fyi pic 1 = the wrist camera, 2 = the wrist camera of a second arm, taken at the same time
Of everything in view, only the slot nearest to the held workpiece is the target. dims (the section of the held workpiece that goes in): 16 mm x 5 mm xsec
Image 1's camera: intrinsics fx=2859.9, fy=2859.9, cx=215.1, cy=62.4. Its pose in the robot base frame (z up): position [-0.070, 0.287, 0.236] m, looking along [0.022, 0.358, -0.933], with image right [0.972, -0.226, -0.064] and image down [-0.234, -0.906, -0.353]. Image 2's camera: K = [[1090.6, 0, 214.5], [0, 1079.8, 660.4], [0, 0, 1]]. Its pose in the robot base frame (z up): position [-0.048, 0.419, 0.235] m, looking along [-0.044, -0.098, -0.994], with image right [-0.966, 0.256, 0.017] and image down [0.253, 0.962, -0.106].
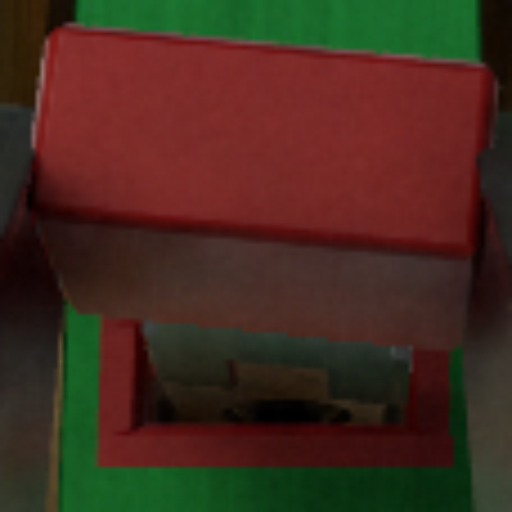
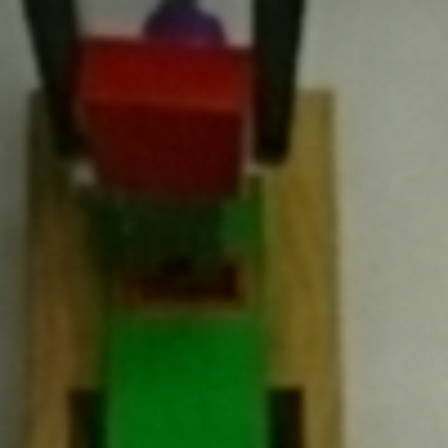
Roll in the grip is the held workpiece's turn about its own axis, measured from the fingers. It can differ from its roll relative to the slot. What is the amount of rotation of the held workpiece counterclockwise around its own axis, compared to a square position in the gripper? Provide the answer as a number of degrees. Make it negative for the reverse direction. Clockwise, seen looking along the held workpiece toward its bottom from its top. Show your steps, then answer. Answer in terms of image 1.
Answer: Across its bottom, its midline runs from (176,357) to (397,380)
Square in the fingers, that would run from (175,367) to (397,370)
So it's rolled about 5° clockwise
Final answer: -5

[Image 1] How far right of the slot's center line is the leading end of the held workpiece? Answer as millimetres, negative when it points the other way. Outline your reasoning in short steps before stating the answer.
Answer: Bottom at (286,368), slot at (273,376)
Gap along the axis ≈ 2.2 mm
Pushed straight in, it lands at (287,377)
Its miss has a component of 13.7 px right
Scale that way ≈ 15.28 px/mm
Offset = 13.7 / 15.28 = 0.9 mm
Final answer: 0.9

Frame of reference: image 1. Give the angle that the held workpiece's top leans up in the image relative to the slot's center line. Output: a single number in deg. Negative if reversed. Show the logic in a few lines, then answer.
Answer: Bottom at (286,368)
50 mm back along its center line: (262,148)
If it were straight, that would be at (243,106)
The difference has a component of 41.6 px down in the image
At about 19.56 px/mm, that's 41.6 / 19.56 = 2.1 mm
Its top leans asin(2.1 / 50) = 2° that way, so its bottom points up in the image
Final answer: -2

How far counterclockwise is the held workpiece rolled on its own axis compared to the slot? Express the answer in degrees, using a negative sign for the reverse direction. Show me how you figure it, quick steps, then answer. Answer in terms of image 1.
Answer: Across its bottom, its midline runs from (176,357) to (397,380)
Matched to the slot, that would run from (175,368) to (397,369)
So it's rolled about 6° clockwise
Final answer: -6

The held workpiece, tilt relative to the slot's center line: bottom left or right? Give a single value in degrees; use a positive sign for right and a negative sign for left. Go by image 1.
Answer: -1

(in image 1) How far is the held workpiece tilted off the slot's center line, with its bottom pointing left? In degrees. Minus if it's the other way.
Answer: 1
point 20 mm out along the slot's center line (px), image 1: (258,291)
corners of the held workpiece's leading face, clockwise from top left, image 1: (179,332), (399,354), (394,405), (173,383)
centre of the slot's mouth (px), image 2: (184,282)
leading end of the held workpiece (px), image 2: (179,276)
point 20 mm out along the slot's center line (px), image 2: (183,224)
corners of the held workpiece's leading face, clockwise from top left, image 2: (138,264), (221,270), (219,288), (136,282)
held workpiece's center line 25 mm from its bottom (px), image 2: (173,193)
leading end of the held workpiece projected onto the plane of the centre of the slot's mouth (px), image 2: (179,282)
